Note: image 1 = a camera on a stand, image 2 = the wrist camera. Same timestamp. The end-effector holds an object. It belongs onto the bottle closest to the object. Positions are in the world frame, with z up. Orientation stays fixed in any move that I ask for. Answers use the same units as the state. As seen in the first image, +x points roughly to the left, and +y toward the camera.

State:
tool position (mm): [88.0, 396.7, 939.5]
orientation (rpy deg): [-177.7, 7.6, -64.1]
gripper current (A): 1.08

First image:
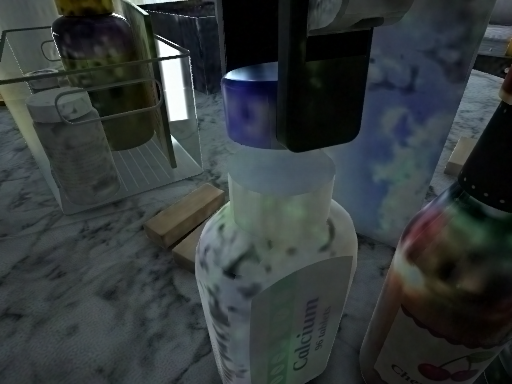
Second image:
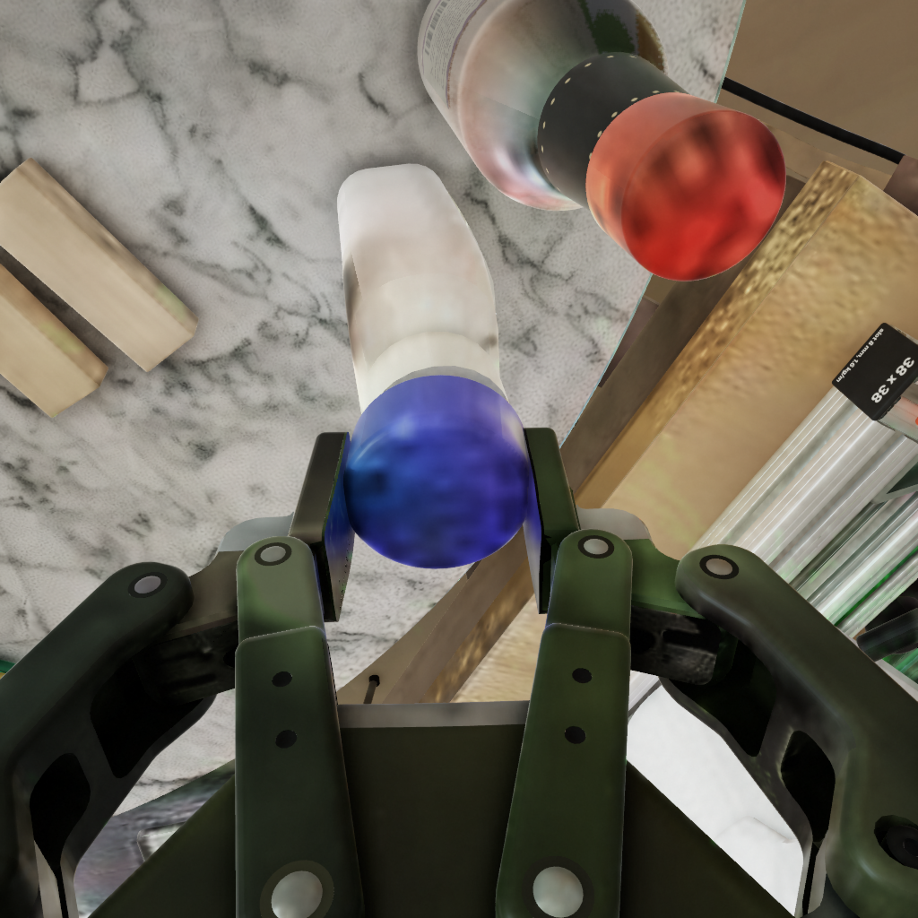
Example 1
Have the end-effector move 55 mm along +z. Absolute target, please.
[88.0, 396.7, 994.5]

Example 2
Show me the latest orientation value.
[-177.7, 7.6, -64.1]

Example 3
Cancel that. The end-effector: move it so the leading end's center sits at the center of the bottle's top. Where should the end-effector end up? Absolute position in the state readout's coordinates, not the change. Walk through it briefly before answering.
Now at [88.0, 396.7, 939.5]
Move by [2.1, 2.8, -12.3]
x: 88.0 + 2.1 = 90.1
y: 396.7 + 2.8 = 399.5
z: 939.5 - 12.3 = 927.2
Answer: [90.1, 399.5, 927.2]
